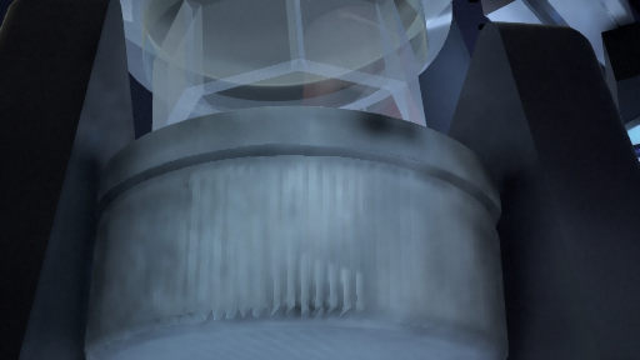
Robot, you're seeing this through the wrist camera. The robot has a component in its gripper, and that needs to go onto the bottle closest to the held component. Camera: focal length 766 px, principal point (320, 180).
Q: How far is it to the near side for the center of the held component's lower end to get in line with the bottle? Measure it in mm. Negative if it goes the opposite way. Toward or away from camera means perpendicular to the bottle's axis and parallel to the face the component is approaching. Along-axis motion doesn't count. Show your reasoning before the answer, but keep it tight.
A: Leading end at (298, 211), bottle at (292, 140)
Gap along the axis ≈ 9.4 mm
Pushed straight on, it lands at (289, 101)
Its miss has a component of 39.0 px to the near side
Scale that way ≈ 6.31 px/mm
Offset = 39.0 / 6.31 = 6.2 mm
Answer: -6.2
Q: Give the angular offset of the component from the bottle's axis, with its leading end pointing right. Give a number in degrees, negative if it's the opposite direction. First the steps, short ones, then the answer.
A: Leading end at (298, 211)
10 mm back along its center line: (297, 347)
If it were straight, that would be at (308, 347)
The difference has a component of 11.6 px left
At about 15.03 px/mm, that's 11.6 / 15.03 = 0.8 mm
Its tail end leans asin(0.8 / 10) = 5° that way, so its leading end points right
Answer: +5
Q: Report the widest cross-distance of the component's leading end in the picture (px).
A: 406 px
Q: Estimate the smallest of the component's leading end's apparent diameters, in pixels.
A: 175 px
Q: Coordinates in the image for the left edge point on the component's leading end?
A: (100, 212)
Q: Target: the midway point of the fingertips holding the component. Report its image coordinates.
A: (297, 105)
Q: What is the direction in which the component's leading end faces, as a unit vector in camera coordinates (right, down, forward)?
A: [-0.01, -0.89, 0.46]
